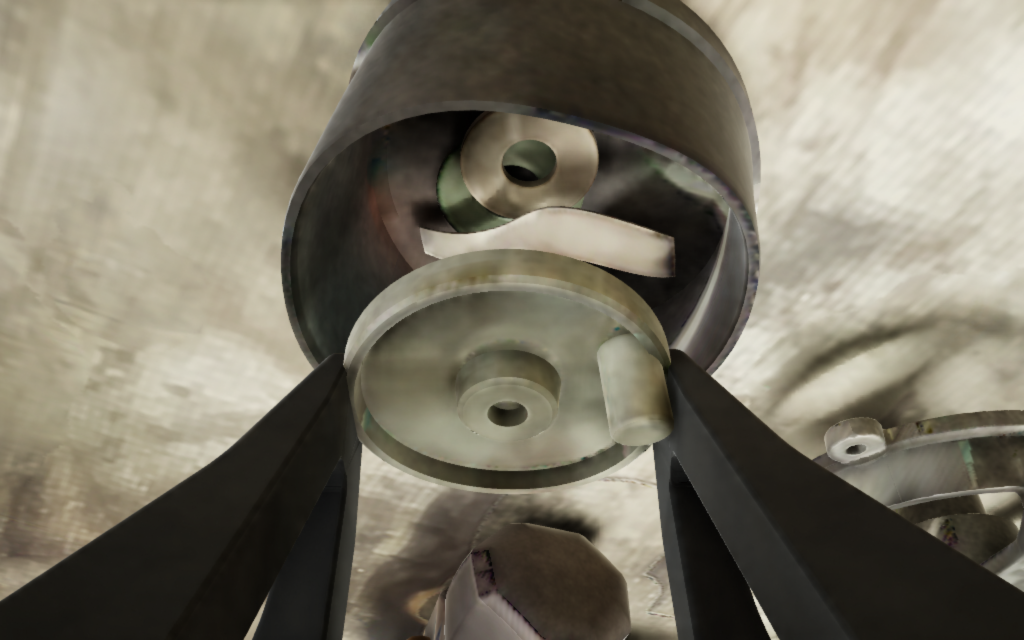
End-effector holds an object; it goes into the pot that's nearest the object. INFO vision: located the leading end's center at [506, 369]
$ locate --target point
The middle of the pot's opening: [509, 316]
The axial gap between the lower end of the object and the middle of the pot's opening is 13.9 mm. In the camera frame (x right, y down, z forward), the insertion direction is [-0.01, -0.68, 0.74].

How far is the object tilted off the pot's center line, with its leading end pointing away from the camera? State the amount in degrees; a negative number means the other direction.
-2

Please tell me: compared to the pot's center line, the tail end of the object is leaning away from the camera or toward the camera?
away

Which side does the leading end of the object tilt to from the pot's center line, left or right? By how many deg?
right, 1°

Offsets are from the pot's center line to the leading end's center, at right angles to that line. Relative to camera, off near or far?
Near

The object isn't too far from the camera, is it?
No, it isn't.

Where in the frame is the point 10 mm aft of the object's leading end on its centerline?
[505, 426]

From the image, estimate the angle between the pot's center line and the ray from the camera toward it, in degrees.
42°

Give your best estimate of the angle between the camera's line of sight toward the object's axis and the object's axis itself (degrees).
47°

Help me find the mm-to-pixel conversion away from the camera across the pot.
4.9

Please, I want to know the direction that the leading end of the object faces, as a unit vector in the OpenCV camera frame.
[0.01, -0.70, 0.72]

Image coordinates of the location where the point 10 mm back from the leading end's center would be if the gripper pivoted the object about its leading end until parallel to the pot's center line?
[507, 425]

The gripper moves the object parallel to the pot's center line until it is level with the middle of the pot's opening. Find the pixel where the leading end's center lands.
[506, 302]
